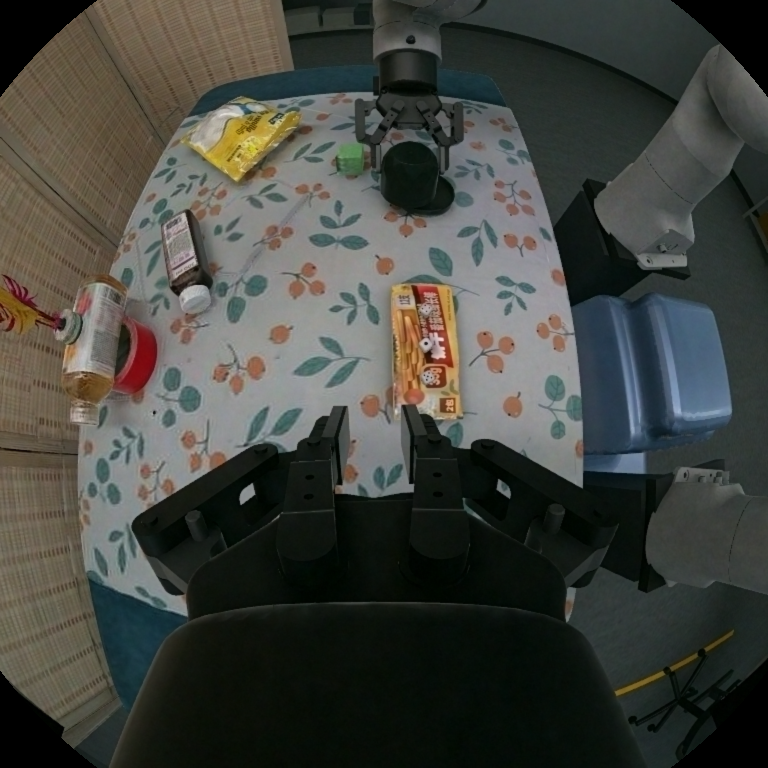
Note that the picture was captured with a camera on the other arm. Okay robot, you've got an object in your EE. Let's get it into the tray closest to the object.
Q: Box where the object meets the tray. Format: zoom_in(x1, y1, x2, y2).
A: zoom_in(310, 100, 470, 260)
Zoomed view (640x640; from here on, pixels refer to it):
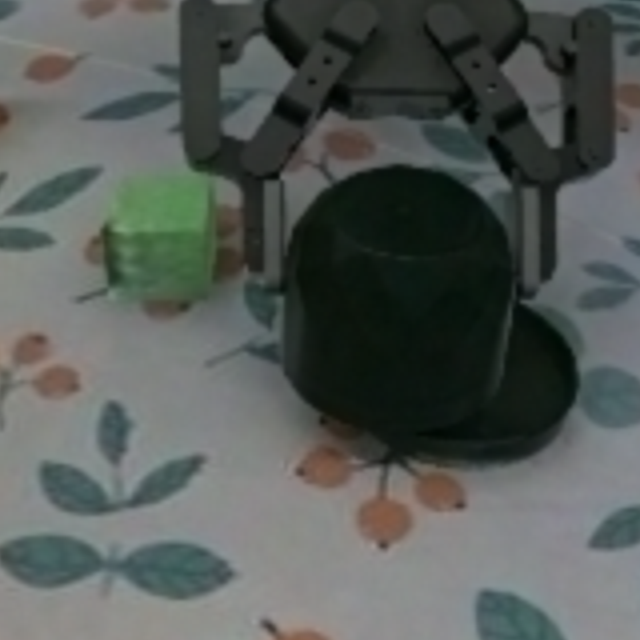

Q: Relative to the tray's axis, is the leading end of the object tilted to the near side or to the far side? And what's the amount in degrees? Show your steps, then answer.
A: If it were straight, the object would be seen about 45° from end-on
It's seen about 44° from end-on
Its top leans 45 - 44 = 1° to the near side, so its leading end points to the far side
Answer: 1° to the far side

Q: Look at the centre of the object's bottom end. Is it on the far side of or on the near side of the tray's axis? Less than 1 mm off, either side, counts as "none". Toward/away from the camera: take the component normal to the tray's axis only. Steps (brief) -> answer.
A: Leading end at [392, 352], tray at [461, 360]
Gap along the axis ≈ 9.0 mm
Pushed straight in, it lands at [390, 369]
Its miss has a component of 19.0 px to the near side
Scale that way ≈ 1.91 px/mm
Offset = 19.0 / 1.91 = 9.9 mm
Answer: near side

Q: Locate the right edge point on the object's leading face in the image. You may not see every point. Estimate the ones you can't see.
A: [504, 369]

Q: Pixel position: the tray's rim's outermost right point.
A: [574, 379]

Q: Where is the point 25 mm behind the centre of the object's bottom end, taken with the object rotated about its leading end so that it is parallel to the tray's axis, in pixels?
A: [397, 301]
